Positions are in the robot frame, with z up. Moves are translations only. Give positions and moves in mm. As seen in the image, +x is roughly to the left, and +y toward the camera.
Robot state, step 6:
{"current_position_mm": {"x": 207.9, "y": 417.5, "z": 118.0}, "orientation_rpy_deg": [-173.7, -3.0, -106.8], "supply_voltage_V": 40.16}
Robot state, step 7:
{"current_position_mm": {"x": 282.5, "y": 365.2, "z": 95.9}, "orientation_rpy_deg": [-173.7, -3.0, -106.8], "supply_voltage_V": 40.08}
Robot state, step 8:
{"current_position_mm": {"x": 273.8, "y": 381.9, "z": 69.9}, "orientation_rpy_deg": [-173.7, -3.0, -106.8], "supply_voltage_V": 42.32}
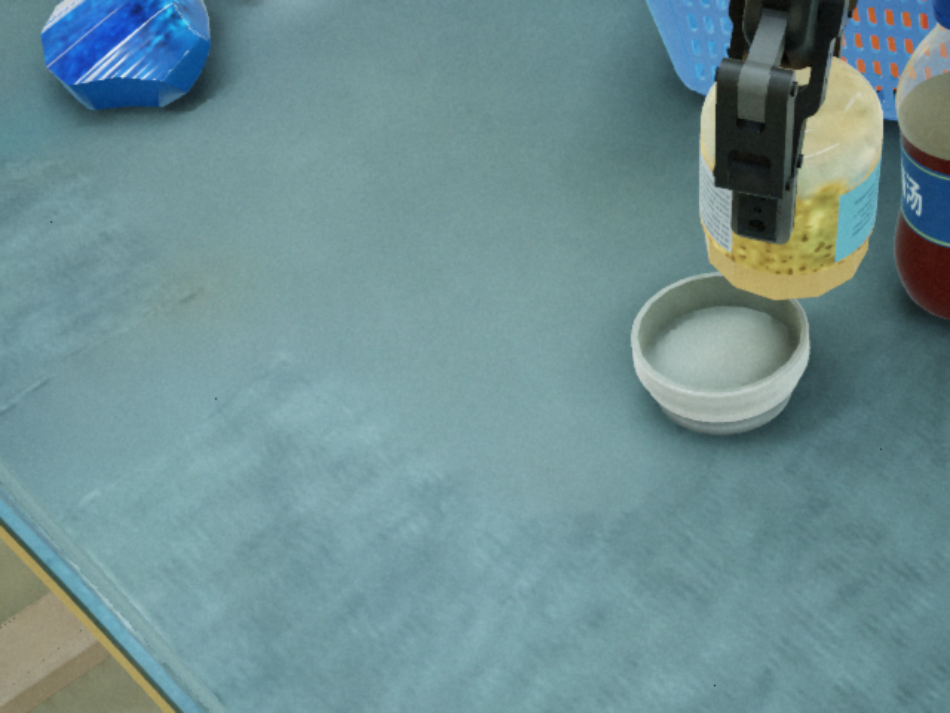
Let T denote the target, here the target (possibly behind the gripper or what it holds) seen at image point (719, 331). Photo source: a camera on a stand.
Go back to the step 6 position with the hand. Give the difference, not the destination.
{"x": -65.9, "y": 35.6, "z": 48.1}
